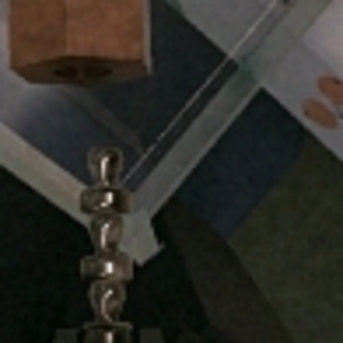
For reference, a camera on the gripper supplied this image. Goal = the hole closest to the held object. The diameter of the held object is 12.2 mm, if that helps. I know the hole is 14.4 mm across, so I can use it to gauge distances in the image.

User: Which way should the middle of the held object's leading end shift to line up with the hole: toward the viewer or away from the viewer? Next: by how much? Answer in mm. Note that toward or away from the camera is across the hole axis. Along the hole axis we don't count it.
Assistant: Hard to tell from this view: somewhere between 0.0 mm and 17.0 mm away. I'd look again from closer, or from another side.

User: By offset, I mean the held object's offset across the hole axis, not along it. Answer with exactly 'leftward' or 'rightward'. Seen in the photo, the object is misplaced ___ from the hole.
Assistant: rightward

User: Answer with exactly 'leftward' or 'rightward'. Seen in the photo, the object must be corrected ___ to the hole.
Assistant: leftward
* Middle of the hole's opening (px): [82, 72]
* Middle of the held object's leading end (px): [105, 148]
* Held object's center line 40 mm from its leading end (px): [107, 319]
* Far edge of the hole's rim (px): [83, 78]
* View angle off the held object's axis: 78 degrees
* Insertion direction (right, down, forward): [-0.03, -1.00, 0.05]
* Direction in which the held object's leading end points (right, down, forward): [-0.02, -0.99, 0.15]
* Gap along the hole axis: 19.4 mm
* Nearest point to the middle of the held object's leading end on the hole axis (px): [84, 151]
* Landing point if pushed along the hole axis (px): [102, 68]
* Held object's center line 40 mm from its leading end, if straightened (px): [110, 318]
